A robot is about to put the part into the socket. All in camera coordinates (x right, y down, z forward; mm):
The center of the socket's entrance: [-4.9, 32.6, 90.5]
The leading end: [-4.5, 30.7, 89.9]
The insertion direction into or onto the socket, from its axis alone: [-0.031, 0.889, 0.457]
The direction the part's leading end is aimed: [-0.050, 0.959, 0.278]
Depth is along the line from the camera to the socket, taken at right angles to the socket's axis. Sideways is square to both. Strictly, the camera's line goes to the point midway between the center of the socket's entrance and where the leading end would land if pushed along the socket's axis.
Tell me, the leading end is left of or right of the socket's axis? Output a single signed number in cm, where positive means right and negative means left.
0.04

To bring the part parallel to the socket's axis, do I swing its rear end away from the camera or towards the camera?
Towards

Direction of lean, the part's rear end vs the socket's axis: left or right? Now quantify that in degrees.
Right, 2°

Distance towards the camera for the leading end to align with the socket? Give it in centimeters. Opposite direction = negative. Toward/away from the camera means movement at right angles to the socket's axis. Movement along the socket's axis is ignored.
0.03
